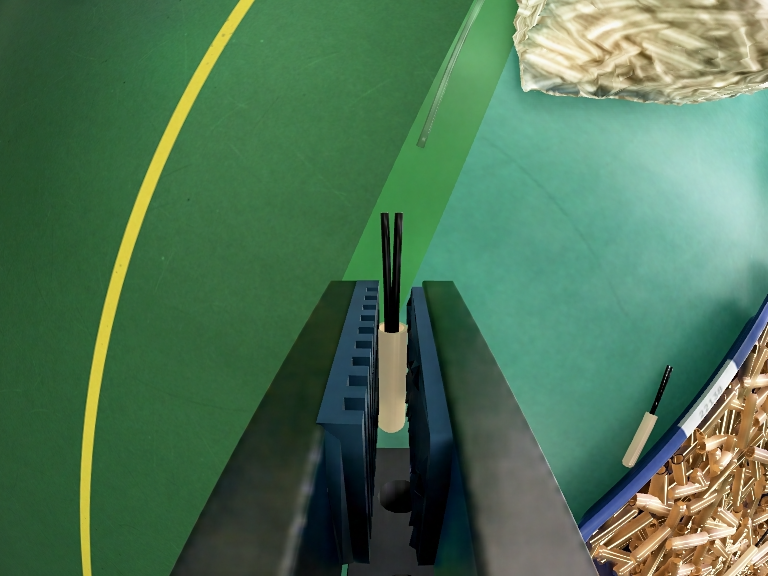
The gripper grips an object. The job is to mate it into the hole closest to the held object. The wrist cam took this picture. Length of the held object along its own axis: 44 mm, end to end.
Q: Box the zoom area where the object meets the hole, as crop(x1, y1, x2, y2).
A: crop(250, 280, 540, 570)
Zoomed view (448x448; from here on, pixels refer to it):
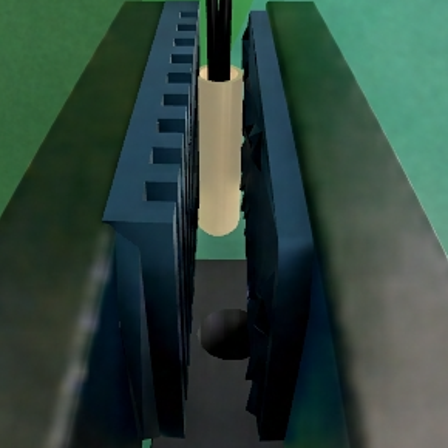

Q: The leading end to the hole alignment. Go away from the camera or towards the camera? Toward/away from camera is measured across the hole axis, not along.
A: away

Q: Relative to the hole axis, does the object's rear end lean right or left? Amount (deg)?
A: 0 degrees
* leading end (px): [218, 227]
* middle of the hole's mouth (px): [232, 333]
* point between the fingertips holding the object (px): [218, 92]
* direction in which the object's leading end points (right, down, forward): [0.00, 0.95, 0.31]
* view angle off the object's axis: 51 degrees
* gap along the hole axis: 26 mm
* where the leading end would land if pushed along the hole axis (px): [215, 347]
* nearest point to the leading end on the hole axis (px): [237, 213]
